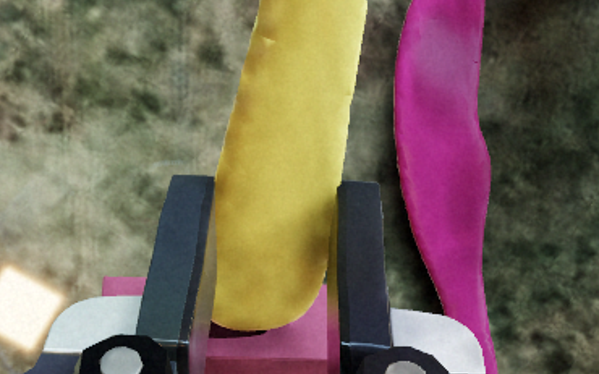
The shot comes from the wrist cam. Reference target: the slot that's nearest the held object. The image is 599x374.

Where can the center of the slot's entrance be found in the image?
(204, 325)
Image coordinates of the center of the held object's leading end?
(251, 327)
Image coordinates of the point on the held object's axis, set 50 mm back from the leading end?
(276, 139)
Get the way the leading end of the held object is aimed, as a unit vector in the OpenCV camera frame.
[-0.09, 0.63, 0.77]
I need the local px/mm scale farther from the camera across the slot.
4.0
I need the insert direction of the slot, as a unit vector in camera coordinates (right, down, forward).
[-0.13, 0.73, 0.67]
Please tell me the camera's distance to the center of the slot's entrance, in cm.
17.4 cm
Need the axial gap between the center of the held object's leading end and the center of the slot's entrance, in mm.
1.7 mm
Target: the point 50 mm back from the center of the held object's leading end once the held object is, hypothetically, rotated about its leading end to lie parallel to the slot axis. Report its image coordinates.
(290, 109)
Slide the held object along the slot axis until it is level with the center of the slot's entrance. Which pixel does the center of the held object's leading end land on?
(250, 332)
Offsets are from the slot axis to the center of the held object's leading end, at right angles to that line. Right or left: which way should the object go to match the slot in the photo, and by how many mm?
Left, 8.8 mm
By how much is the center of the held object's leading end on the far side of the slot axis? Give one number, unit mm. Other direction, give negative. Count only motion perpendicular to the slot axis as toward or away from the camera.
-0.1
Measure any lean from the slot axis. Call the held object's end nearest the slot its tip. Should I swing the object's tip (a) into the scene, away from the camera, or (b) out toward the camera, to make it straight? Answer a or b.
b
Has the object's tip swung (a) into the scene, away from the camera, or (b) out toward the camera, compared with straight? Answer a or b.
a
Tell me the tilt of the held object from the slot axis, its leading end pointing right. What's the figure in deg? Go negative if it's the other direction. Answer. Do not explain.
2
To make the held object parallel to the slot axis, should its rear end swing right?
Yes
